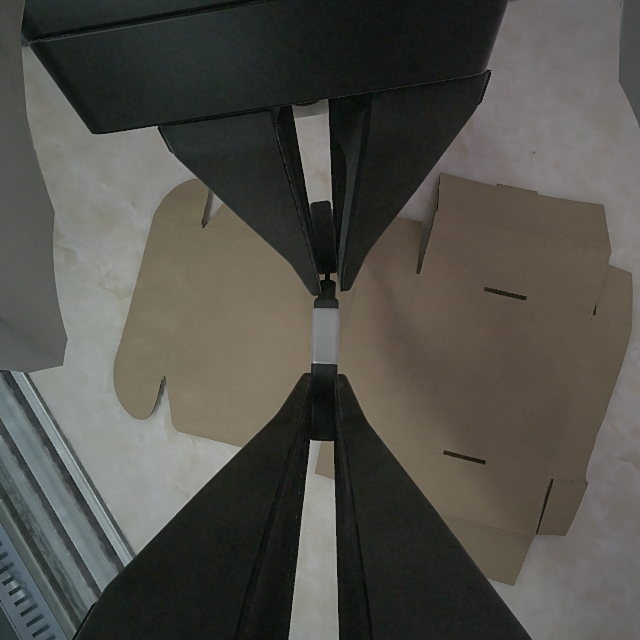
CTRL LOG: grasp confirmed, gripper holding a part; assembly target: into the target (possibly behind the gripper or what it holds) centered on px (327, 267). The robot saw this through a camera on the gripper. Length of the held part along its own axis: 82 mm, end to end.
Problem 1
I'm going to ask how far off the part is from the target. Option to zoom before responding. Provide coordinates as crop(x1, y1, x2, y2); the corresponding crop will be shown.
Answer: crop(280, 240, 380, 340)
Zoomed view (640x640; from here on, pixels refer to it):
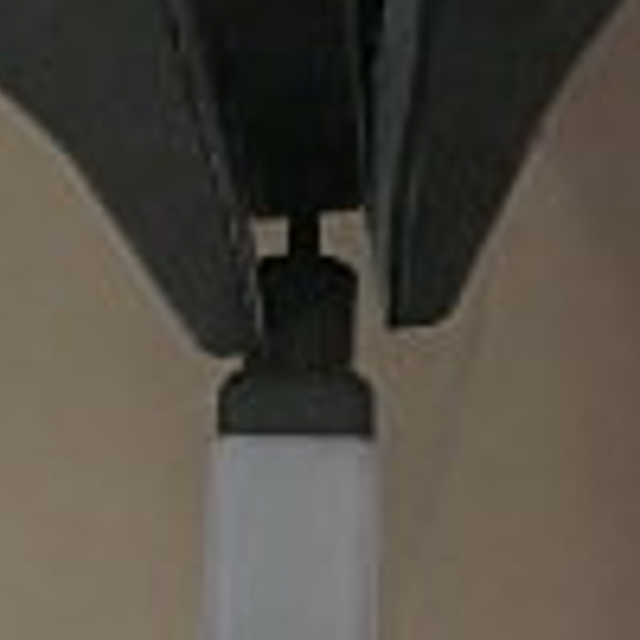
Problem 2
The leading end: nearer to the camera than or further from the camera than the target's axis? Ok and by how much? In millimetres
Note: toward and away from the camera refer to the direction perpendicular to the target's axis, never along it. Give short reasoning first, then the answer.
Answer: Leading end at (304, 201), target at (305, 177)
Gap along the axis ≈ 2.0 mm
Pushed straight in, it lands at (302, 180)
Its miss has a component of 2.3 px further from the camera
Scale that way ≈ 6.27 px/mm
Offset = 2.3 / 6.27 = 0.4 mm
So: Further, 0.4 mm
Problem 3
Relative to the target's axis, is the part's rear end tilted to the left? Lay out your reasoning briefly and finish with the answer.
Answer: Leading end at (304, 201)
30 mm back along its center line: (293, 545)
If it were straight, that would be at (346, 536)
The difference has a component of 53.5 px to the left
At about 12.67 px/mm, that's 53.5 / 12.67 = 4.2 mm
Its rear end leans asin(4.2 / 30) = 8° that way, so its leading end points to the right
So: Yes
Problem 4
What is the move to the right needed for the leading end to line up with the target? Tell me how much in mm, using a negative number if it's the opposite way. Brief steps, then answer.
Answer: Leading end at (304, 201), target at (305, 177)
Gap along the axis ≈ 2.0 mm
Pushed straight in, it lands at (302, 180)
Its miss has a component of 4.0 px to the left
Scale that way ≈ 11.75 px/mm
Offset = 4.0 / 11.75 = 0.3 mm
So: 0.3
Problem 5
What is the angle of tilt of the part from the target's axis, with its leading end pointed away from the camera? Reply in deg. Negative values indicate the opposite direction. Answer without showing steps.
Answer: -4
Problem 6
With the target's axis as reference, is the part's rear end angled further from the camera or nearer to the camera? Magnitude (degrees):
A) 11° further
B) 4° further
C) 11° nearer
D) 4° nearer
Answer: B
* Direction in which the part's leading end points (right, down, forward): [0.04, -0.97, 0.24]
